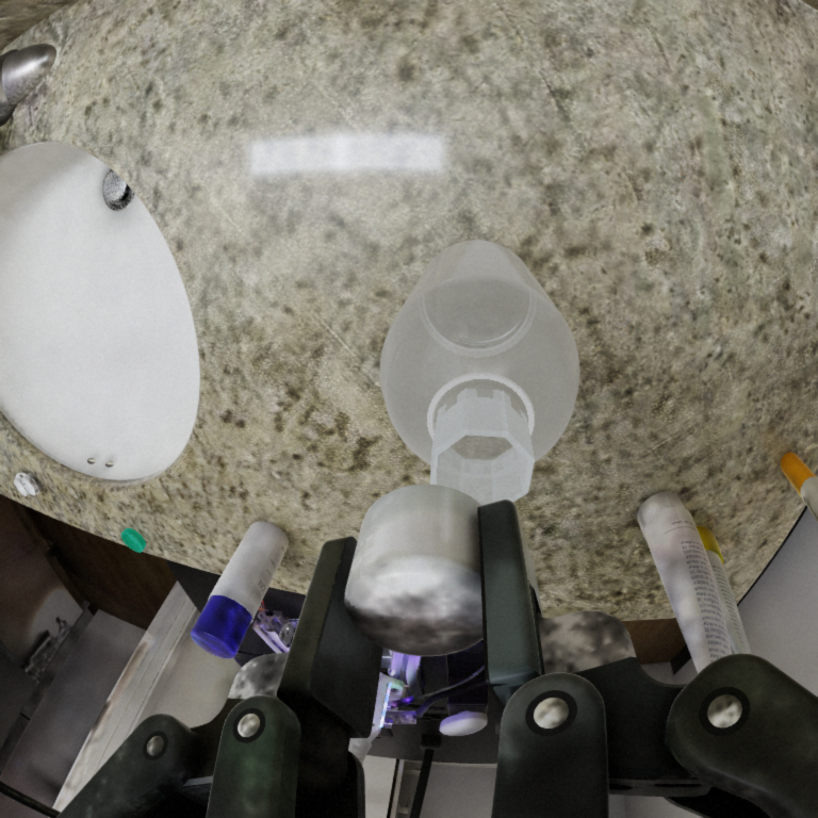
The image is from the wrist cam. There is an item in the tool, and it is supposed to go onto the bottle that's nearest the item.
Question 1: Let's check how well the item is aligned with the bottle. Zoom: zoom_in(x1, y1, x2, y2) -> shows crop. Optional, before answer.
zoom_in(340, 320, 670, 650)
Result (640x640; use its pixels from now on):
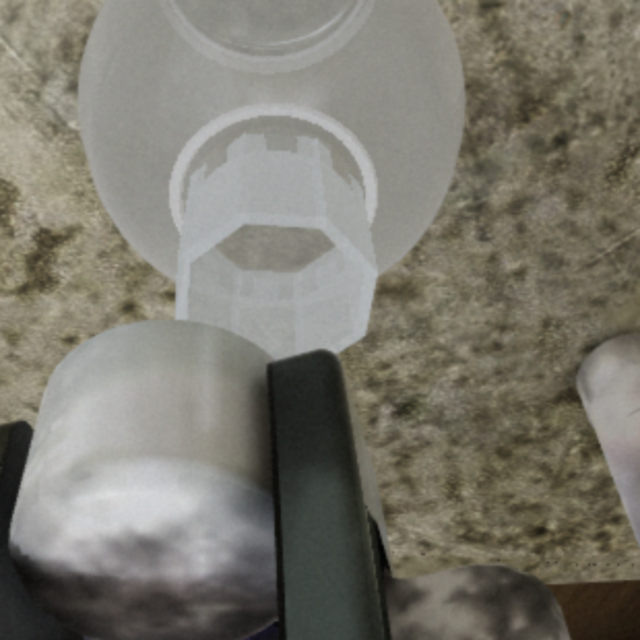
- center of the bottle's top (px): (274, 299)
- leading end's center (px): (170, 423)
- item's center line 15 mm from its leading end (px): (163, 526)
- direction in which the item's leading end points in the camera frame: [0.07, -0.43, 0.90]
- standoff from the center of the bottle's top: 8.6 mm
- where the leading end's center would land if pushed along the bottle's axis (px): (177, 371)
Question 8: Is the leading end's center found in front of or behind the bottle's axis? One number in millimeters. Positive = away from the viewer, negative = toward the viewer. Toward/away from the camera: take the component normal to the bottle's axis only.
11.6
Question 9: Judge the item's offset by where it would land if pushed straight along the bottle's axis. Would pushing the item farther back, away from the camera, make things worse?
Yes
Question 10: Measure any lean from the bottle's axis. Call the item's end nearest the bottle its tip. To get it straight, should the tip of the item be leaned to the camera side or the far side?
Lean it 4° to the camera side.
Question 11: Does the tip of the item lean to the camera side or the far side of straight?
It leans to the far side, by 4°.
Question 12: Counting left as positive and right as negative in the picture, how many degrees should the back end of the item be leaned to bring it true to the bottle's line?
3°
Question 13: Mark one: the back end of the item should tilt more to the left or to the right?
left
